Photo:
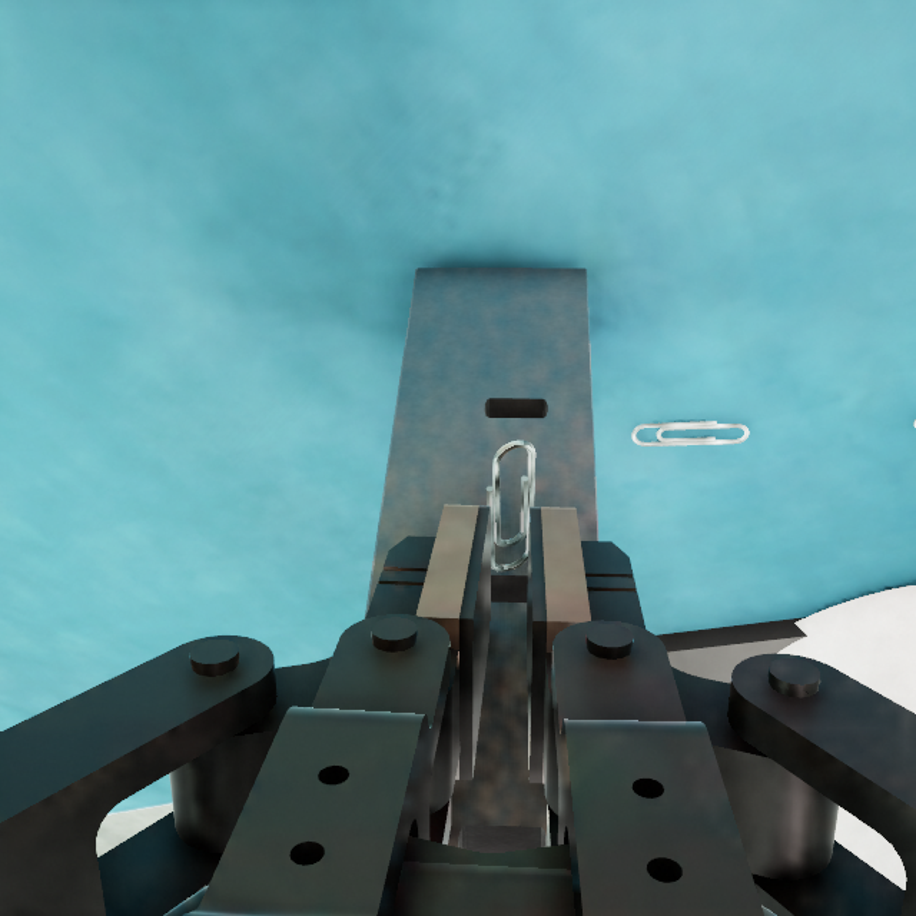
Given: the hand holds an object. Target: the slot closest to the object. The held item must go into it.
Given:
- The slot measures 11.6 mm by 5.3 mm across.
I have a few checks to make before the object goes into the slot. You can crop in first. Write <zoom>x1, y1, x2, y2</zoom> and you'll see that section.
<zoom>420, 400, 670, 650</zoom>
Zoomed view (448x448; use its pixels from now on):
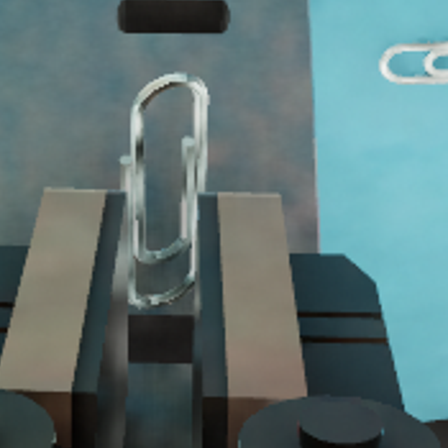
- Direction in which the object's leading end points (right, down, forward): [0.03, 0.70, 0.72]

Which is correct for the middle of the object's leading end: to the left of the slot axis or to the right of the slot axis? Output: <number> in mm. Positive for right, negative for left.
0.0
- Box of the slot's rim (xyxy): [95, 313, 229, 364]

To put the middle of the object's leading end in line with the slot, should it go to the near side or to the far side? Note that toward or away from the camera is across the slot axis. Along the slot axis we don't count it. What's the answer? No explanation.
Near side
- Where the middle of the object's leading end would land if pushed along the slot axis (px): (163, 319)

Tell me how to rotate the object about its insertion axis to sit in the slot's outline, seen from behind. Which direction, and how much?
Clockwise, 23 degrees

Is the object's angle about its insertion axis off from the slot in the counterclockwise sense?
Yes.
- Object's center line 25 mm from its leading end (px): (163, 106)
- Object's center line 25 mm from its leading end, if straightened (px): (161, 105)

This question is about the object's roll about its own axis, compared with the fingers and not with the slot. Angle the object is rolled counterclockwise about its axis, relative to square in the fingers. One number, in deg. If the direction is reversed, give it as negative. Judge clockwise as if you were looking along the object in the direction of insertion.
23
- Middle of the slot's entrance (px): (163, 338)
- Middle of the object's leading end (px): (163, 304)
